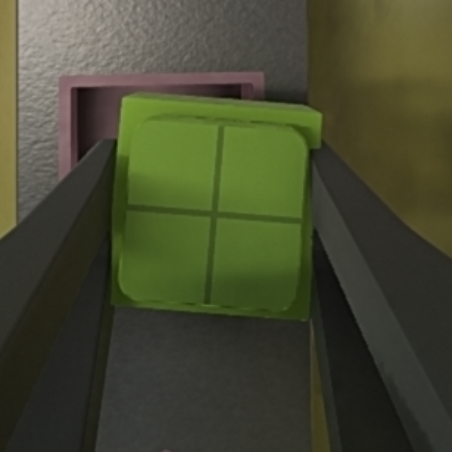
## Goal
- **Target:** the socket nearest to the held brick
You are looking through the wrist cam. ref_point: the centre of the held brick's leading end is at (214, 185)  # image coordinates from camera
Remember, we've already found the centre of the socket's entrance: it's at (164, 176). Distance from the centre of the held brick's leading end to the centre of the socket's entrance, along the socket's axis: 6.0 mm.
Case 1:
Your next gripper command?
Tilt the held brick's rear end 7 degrees right and 4 degrees down in the image, pivoting on its leading end. Turn it 5 degrees counterclockwise, as seen from its rear end. Move the held brick 9.1 mm left. Then push it straight in.
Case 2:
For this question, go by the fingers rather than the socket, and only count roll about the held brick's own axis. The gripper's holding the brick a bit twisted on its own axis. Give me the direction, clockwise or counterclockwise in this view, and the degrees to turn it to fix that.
Counterclockwise, 5°
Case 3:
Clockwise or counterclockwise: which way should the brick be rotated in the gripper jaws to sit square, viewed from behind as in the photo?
Counterclockwise
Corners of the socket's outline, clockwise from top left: (70, 86), (253, 82), (255, 263), (70, 274)
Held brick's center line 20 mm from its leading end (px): (214, 208)
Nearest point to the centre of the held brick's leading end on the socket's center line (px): (165, 184)
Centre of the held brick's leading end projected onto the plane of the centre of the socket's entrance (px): (211, 177)
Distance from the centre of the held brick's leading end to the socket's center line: 9.1 mm
